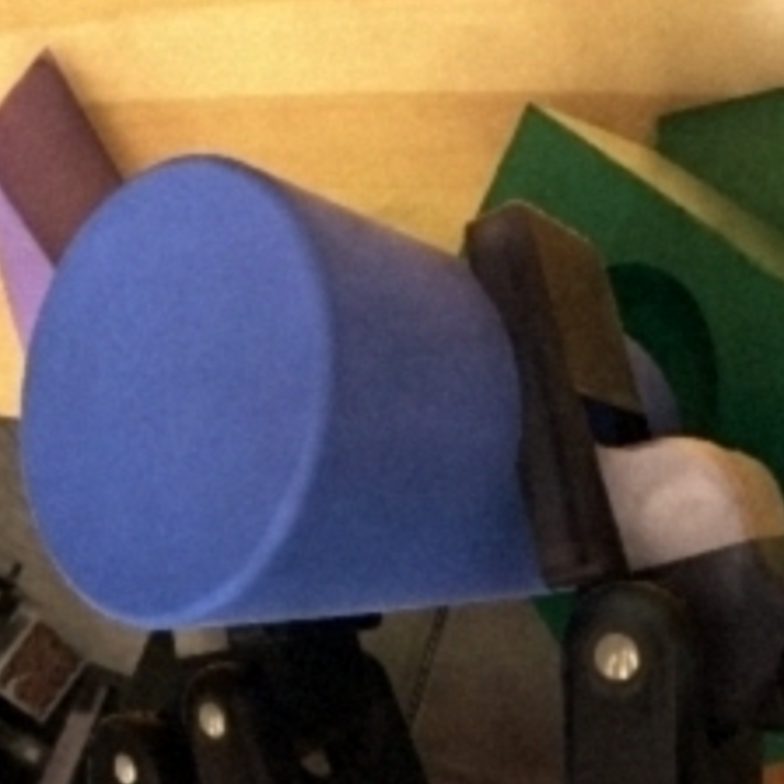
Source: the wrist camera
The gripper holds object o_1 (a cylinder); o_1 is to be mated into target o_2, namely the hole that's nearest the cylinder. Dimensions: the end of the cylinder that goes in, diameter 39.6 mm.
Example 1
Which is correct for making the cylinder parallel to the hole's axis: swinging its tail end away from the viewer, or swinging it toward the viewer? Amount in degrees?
away, 25°
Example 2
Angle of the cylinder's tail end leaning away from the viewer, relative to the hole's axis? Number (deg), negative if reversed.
-25
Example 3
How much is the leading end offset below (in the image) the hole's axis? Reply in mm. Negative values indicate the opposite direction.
7.9
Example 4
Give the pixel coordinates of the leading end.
[555, 452]
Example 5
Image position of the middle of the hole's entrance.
[609, 406]
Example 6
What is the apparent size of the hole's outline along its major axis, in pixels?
295 px
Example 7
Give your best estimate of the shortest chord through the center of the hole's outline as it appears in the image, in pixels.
192 px
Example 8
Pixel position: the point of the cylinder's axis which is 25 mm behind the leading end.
[465, 435]
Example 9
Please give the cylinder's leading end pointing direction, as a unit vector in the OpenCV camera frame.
[0.54, 0.22, 0.81]
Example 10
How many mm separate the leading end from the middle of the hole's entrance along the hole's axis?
8.9 mm
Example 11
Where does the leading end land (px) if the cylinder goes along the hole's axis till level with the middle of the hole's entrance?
[601, 458]
